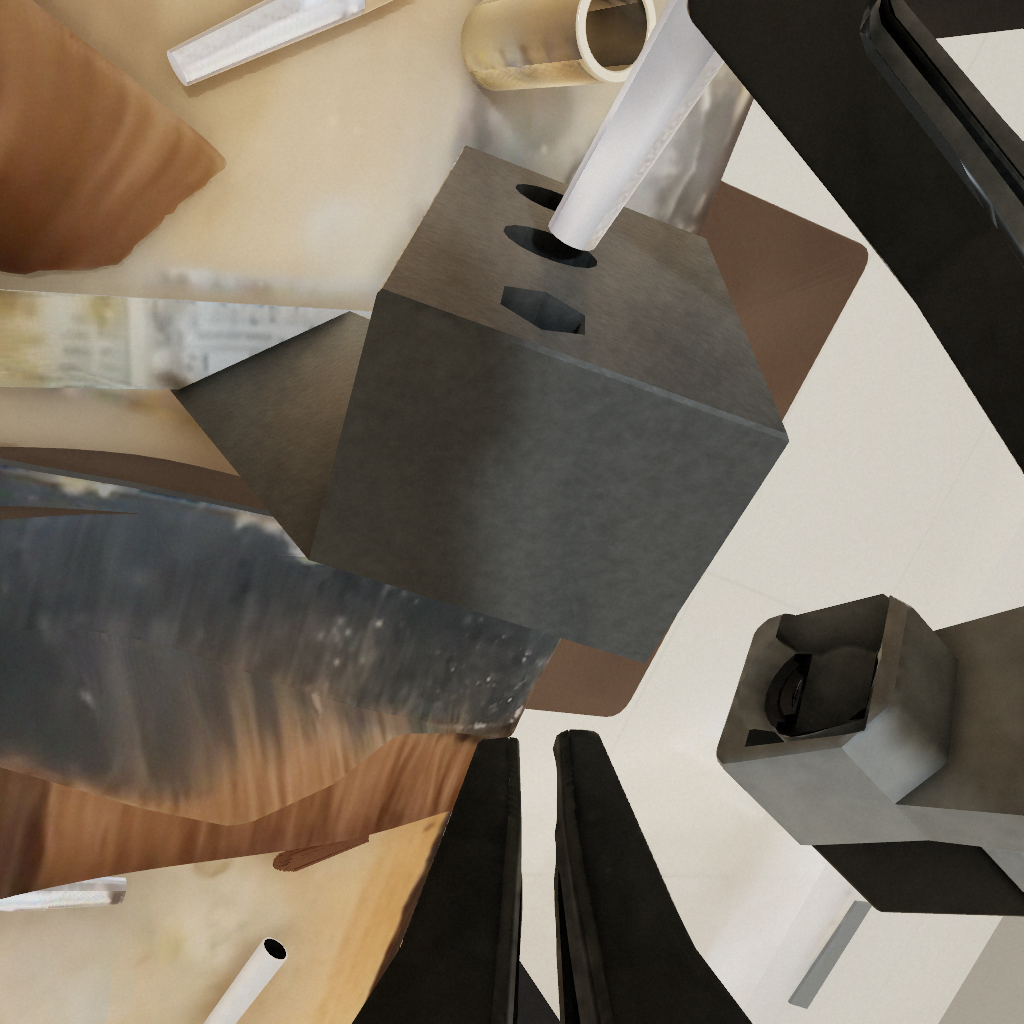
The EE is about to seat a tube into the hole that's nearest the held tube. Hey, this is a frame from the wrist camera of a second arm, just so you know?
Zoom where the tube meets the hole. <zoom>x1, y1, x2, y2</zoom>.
<zoom>320, 0, 790, 470</zoom>
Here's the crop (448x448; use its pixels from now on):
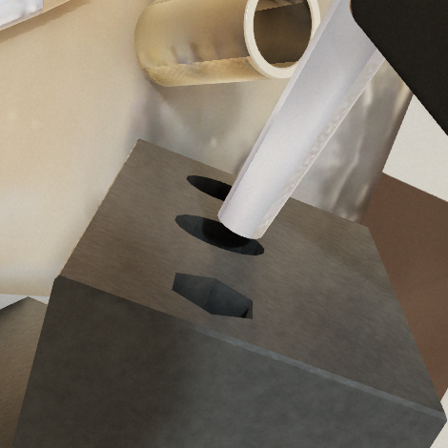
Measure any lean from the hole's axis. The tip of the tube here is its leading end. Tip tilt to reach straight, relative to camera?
17° toward the camera.
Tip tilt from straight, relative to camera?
17° away from the camera.
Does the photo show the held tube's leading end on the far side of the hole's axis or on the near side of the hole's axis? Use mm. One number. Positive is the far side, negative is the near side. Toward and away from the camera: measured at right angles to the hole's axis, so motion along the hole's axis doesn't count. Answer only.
-0.9
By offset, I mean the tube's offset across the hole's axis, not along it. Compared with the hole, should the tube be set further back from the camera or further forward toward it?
Further back
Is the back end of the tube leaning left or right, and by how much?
Right, 9°
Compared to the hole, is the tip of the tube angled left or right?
Left.
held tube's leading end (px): (239, 225)
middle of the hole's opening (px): (220, 234)
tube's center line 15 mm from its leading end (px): (301, 124)
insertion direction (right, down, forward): [-0.33, 0.76, 0.56]
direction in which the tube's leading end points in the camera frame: [-0.41, 0.50, 0.76]
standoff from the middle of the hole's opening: 2.3 mm
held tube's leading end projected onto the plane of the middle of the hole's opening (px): (233, 242)
